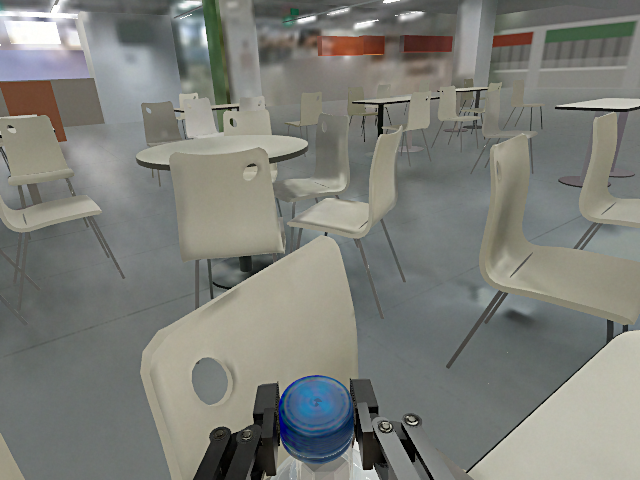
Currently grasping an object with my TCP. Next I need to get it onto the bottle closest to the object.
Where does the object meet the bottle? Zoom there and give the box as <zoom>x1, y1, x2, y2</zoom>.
<zoom>250, 360, 370, 480</zoom>
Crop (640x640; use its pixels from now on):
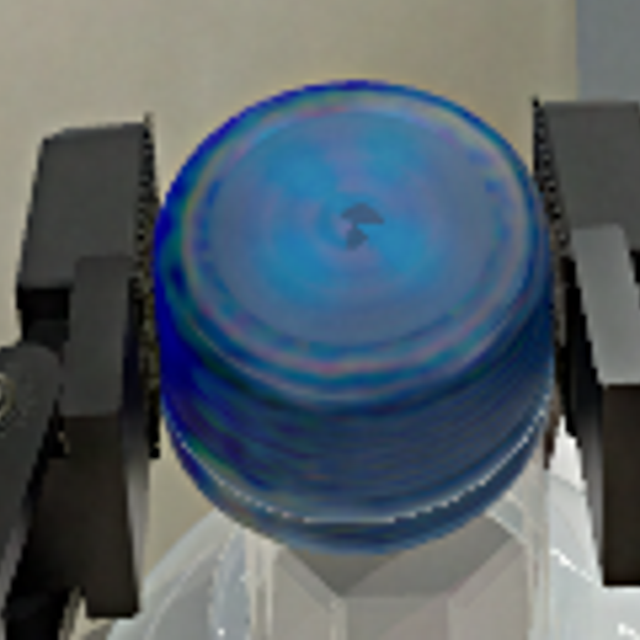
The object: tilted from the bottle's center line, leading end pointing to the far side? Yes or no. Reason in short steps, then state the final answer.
If it were straight, the object would be seen about 41° from end-on
It's seen about 38° from end-on
Its top leans 41 - 38 = 3° to the near side, so its leading end points to the far side
So: yes
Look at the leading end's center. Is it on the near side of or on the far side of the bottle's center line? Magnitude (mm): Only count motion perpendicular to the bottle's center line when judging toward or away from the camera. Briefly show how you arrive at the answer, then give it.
Leading end at [356, 373], bottle at [395, 471]
Gap along the axis ≈ 11.0 mm
Pushed straight on, it lands at [361, 470]
Its miss has a component of 3.0 px to the far side
Scale that way ≈ 10.75 px/mm
Offset = 3.0 / 10.75 = 0.3 mm
So: far side, 0.3 mm
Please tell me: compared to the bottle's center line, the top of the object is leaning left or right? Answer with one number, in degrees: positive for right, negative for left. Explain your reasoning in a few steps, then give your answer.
Leading end at [356, 373]
10 mm back along its center line: [353, 286]
If it were straight, that would be at [351, 280]
The difference has a component of 2.0 px right
At about 12.83 px/mm, that's 2.0 / 12.83 = 0.2 mm
Its top leans asin(0.2 / 10) = 1° that way, so its leading end points left
So: 1
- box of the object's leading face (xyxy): [160, 214, 552, 561]
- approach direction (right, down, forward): [0.04, 0.92, 0.40]
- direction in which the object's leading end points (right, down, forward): [0.02, 0.89, 0.45]
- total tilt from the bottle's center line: 3 deg
